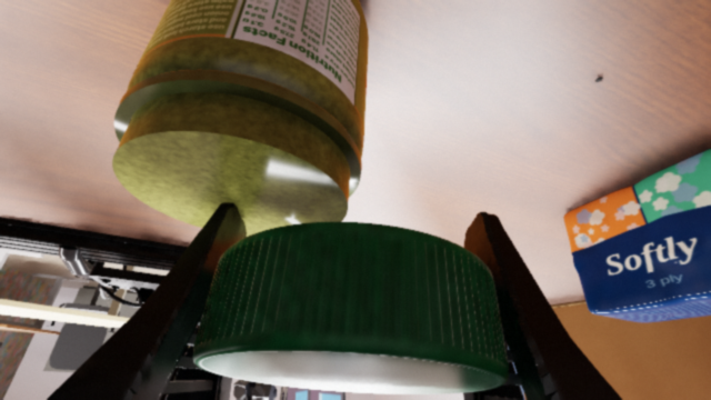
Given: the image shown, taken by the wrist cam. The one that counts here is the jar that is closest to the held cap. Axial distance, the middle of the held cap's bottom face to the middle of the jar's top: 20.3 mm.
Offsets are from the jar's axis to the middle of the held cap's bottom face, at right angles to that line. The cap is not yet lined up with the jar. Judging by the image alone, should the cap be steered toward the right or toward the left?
Toward the left

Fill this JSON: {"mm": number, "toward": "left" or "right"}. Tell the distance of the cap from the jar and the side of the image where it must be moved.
{"mm": 33, "toward": "left"}

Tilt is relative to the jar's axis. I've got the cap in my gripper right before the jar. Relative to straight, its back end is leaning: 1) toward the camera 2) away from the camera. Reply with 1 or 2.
1

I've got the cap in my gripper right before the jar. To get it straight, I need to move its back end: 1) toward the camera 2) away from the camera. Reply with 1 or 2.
2

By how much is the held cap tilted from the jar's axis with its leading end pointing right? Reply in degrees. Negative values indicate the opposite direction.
1.3

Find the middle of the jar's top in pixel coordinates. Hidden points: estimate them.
(240, 201)

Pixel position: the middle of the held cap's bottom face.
(354, 289)

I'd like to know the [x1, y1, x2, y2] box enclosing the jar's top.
[111, 132, 347, 239]

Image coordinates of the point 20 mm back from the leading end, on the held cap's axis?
(349, 378)

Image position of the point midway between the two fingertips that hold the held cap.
(356, 220)

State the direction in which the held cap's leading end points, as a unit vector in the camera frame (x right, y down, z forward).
[0.05, -0.82, 0.58]

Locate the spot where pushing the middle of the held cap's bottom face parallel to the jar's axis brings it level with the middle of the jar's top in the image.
(358, 216)

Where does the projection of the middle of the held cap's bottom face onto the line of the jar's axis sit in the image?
(221, 276)

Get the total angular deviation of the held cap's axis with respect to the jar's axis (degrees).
8.1 deg
